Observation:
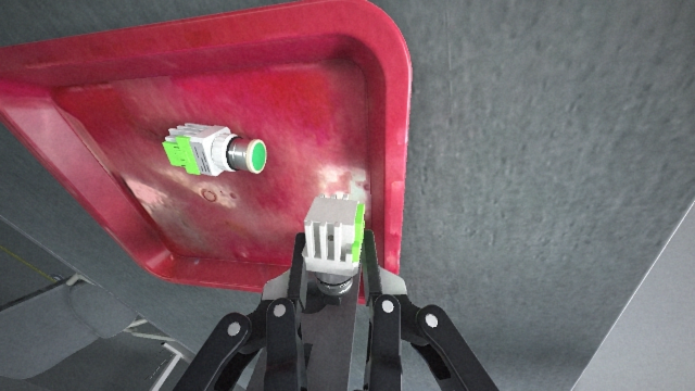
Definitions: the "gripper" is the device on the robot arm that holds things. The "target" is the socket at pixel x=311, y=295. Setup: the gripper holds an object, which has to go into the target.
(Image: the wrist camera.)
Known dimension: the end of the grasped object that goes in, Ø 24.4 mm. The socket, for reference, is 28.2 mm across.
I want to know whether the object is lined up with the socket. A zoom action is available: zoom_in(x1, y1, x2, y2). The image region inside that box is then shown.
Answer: zoom_in(240, 150, 470, 380)
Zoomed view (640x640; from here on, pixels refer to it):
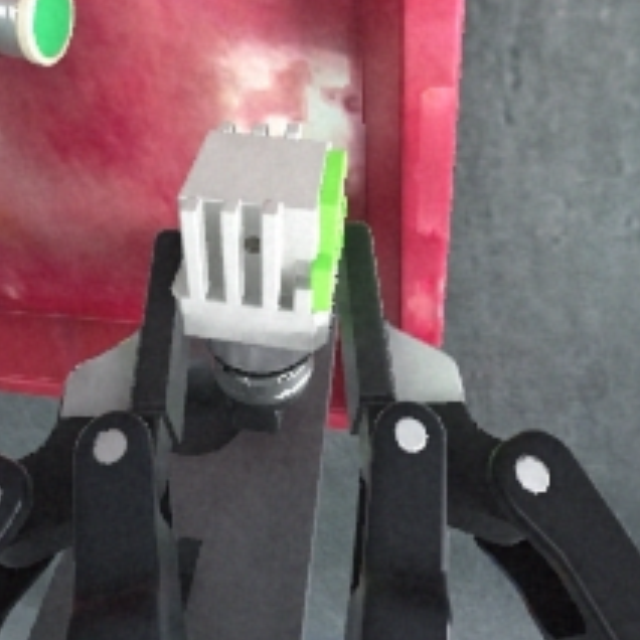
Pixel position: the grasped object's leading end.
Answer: [263, 393]
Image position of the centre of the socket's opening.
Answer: [198, 403]
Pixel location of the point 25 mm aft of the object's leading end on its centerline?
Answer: [262, 328]
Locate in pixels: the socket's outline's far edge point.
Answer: [197, 358]
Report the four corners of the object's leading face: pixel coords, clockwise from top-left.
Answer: [250, 354], [291, 360], [278, 437], [231, 430]
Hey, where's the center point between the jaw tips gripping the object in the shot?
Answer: [264, 243]
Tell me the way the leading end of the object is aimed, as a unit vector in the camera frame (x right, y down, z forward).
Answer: [-0.03, 0.84, 0.54]
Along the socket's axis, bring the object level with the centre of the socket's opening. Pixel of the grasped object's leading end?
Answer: [263, 427]
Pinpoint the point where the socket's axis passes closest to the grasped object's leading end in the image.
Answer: [194, 369]
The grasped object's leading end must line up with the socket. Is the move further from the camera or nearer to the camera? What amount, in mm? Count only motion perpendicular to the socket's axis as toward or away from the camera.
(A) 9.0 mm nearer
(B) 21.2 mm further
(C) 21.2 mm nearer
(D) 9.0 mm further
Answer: D
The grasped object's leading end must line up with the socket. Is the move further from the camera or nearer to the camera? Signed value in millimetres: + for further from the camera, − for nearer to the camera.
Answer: 9.0
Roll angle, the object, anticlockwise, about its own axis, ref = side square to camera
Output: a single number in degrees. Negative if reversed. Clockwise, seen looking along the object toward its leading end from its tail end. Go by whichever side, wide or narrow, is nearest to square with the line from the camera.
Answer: -11
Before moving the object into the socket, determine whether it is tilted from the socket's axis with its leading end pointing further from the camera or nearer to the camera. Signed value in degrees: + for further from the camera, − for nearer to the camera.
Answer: -2
